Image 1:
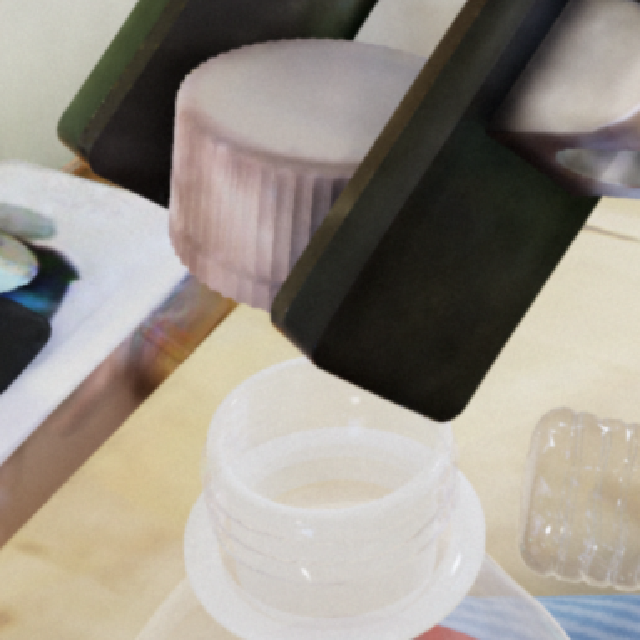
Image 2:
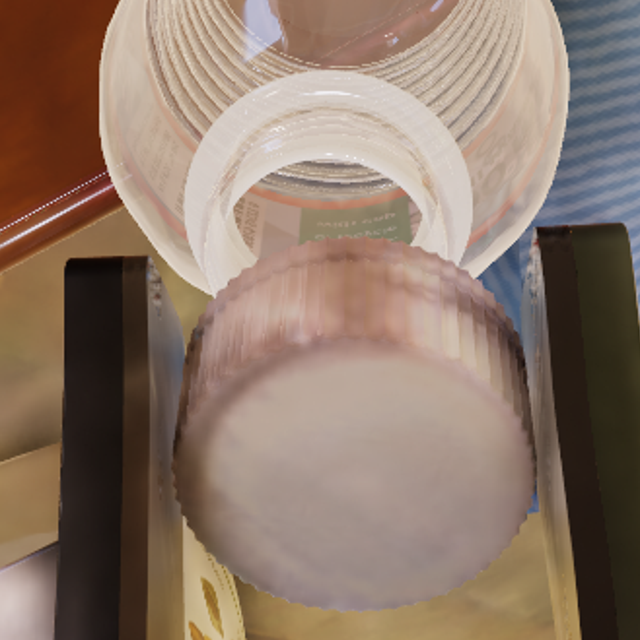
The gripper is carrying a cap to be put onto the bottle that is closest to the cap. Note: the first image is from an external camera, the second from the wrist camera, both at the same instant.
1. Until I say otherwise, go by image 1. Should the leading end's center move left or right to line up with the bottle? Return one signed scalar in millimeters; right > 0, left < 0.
-1.1
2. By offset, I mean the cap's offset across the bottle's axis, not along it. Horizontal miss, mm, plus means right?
1.1 mm
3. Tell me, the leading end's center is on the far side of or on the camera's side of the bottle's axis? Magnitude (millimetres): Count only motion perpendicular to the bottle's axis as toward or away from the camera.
Far side, 3.8 mm
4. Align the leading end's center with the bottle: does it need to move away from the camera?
No
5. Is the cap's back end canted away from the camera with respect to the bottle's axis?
Yes
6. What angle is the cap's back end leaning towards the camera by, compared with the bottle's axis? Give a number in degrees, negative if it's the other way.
-4
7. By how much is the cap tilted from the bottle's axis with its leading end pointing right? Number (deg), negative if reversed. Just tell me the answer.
-7
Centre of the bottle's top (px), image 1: (328, 430)
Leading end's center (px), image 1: (326, 235)
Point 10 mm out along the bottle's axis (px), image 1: (323, 353)
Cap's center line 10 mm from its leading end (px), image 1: (333, 143)
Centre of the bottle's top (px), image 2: (325, 260)
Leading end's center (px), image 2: (353, 379)
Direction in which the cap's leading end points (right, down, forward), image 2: [0.06, -0.53, 0.85]
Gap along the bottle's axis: 21.3 mm
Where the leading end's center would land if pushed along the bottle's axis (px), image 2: (352, 285)
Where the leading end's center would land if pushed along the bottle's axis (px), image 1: (337, 404)
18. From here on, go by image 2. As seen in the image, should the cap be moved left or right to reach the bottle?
Left
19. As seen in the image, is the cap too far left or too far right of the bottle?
Too far right
